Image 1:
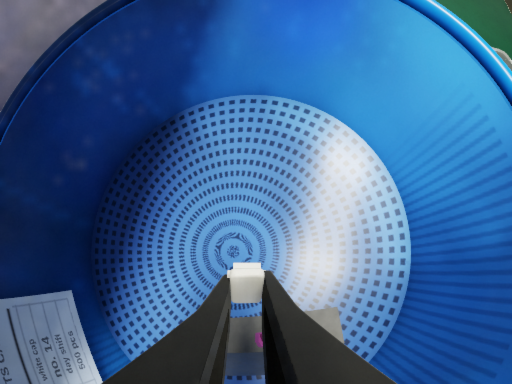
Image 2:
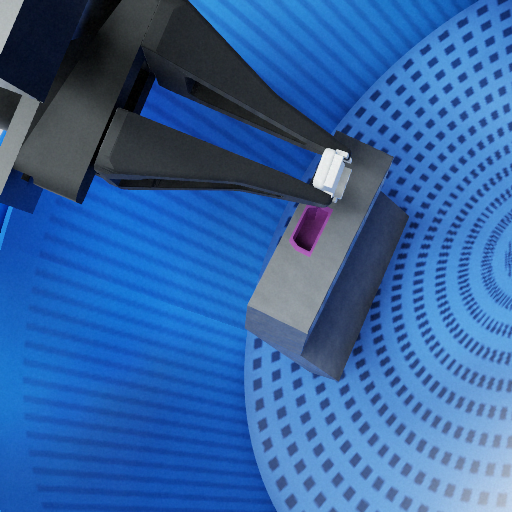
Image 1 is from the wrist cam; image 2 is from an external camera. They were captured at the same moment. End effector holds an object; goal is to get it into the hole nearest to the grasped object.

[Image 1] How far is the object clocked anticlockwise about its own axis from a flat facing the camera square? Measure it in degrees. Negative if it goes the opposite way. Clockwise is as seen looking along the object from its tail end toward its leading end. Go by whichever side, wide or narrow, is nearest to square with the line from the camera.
3
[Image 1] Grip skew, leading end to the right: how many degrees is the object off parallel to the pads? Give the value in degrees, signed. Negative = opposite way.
0
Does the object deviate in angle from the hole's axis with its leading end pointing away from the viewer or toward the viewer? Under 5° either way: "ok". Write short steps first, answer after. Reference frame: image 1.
Leading end at [245, 297]
20 mm back along its center line: [246, 274]
If it were straight, that would be at [234, 268]
The difference has a component of 7.4 px toward the viewer
At about 1.73 px/mm, that's 7.4 / 1.73 = 4.3 mm
Its tail end leans asin(4.3 / 20) = 12° that way, so its leading end points away from the viewer
So: Away
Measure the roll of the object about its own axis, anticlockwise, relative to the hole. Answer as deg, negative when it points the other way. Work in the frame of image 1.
4
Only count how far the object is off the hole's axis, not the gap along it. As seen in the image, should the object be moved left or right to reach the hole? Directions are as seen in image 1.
Right
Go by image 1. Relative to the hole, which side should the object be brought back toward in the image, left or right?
Right
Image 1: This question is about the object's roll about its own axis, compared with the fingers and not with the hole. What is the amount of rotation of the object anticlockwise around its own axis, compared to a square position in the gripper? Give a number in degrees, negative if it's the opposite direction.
2
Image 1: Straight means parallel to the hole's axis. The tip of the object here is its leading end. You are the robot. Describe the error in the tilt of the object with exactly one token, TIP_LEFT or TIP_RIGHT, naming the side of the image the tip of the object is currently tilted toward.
TIP_LEFT
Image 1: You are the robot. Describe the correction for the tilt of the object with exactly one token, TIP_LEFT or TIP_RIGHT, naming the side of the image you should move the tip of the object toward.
TIP_RIGHT
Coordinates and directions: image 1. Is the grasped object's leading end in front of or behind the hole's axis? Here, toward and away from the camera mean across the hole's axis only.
Behind
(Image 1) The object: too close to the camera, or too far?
Too far
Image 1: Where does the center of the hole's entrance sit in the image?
[274, 338]
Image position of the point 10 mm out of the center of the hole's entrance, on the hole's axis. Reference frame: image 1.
[271, 330]
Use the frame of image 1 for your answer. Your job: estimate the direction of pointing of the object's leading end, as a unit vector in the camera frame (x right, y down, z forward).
[-0.05, 0.78, 0.62]
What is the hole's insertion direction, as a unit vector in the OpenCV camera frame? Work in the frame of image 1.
[0.20, 0.85, 0.49]
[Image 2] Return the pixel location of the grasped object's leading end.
[337, 182]
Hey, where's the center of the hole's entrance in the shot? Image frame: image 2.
[309, 227]
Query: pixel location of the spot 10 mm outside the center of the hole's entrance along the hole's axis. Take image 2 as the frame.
[312, 219]
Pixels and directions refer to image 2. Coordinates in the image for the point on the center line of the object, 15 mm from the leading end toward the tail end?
[331, 173]
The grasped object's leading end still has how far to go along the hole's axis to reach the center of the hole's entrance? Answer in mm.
35.3 mm
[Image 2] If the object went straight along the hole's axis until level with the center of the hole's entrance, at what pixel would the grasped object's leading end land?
[328, 215]
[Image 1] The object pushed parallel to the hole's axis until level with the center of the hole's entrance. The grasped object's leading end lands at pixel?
[260, 333]
